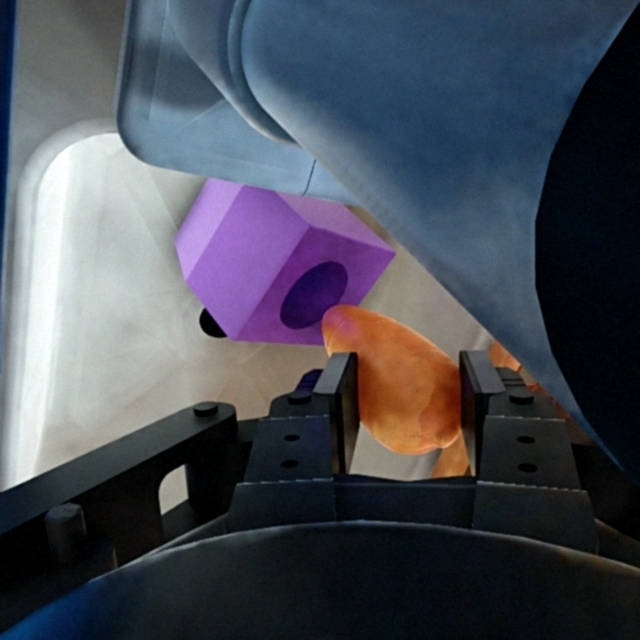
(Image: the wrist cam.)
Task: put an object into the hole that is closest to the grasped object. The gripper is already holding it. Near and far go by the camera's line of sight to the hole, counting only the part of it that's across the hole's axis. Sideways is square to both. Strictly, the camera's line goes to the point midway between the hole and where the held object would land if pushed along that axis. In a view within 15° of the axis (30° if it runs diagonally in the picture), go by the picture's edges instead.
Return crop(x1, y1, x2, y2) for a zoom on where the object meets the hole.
crop(250, 220, 540, 510)
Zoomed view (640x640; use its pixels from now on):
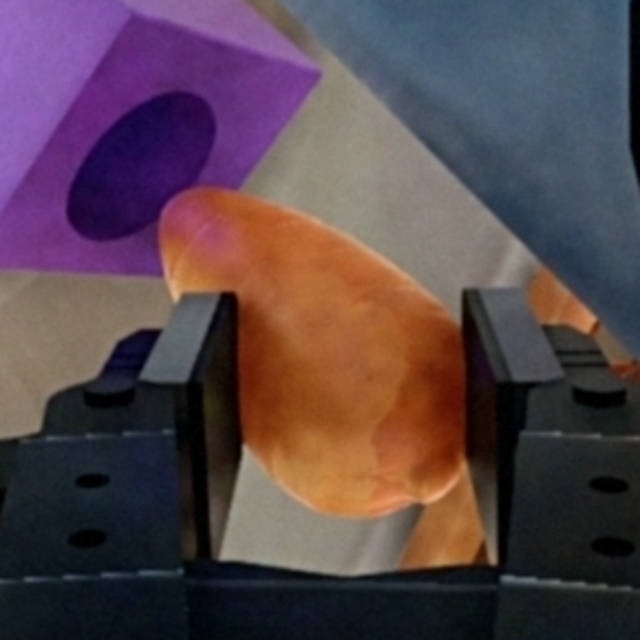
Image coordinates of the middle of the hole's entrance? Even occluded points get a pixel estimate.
[144, 168]
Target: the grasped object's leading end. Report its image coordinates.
[180, 202]
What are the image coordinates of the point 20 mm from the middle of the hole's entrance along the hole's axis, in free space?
[231, 261]
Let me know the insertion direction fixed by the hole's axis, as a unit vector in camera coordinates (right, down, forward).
[-0.59, -0.64, 0.49]
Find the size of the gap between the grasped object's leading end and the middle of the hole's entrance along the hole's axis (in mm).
1.7 mm
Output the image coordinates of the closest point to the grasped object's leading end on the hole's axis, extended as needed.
[151, 176]
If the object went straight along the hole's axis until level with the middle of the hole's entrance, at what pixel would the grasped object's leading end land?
[173, 195]
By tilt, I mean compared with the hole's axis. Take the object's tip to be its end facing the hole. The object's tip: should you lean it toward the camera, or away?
toward
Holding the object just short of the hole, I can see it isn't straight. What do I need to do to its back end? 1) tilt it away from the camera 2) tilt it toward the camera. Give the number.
1
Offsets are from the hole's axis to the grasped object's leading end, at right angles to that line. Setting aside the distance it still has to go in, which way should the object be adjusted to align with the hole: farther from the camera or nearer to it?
Nearer
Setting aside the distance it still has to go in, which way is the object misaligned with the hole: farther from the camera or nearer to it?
Farther
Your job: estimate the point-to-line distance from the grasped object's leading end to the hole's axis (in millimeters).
11.3 mm
